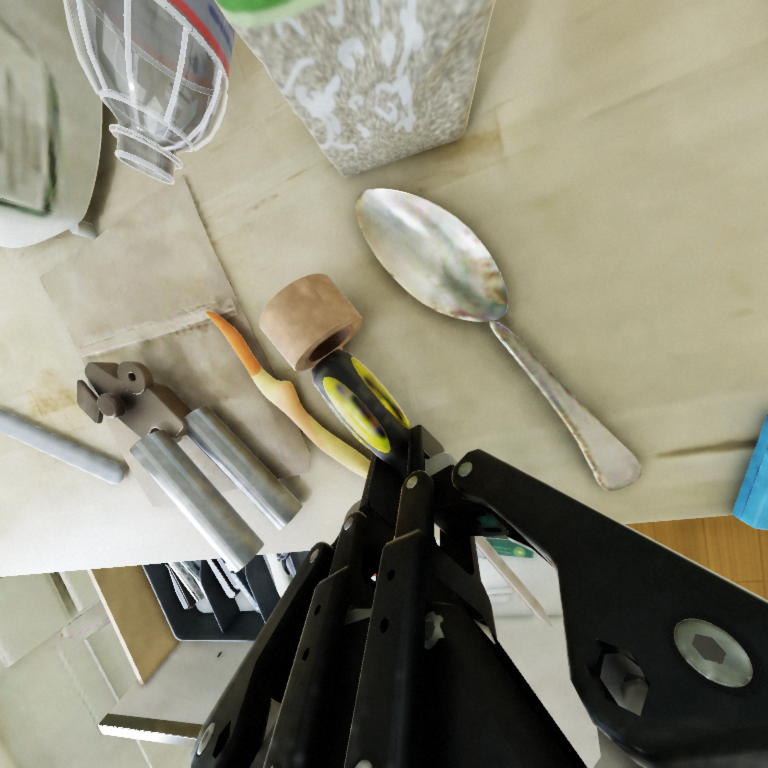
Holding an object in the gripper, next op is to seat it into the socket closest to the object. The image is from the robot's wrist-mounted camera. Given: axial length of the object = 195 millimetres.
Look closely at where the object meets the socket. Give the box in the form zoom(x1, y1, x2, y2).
zoom(220, 280, 430, 490)
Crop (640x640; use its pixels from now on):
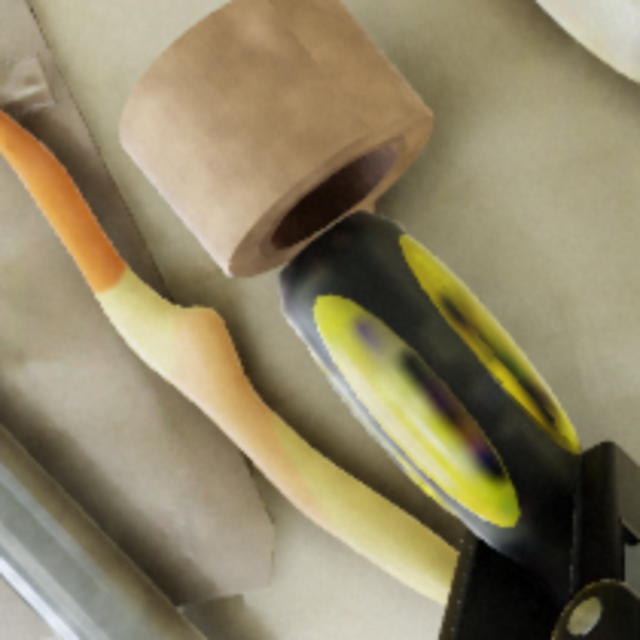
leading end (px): (317, 239)
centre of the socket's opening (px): (335, 199)
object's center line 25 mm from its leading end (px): (415, 355)
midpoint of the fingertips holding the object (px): (574, 520)
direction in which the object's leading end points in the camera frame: [-0.64, -0.76, -0.08]
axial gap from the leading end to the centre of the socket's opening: 3 mm
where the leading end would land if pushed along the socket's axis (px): (306, 226)
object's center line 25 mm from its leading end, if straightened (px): (413, 357)

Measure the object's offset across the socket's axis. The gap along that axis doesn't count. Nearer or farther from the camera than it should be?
farther

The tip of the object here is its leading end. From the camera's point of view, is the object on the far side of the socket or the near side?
The far side

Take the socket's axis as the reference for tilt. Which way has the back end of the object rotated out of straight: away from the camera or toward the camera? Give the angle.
Away from the camera, 4°

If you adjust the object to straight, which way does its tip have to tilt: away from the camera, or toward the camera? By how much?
Away from the camera, 4 degrees

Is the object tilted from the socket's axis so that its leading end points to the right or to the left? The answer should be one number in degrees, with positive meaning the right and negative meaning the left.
-1
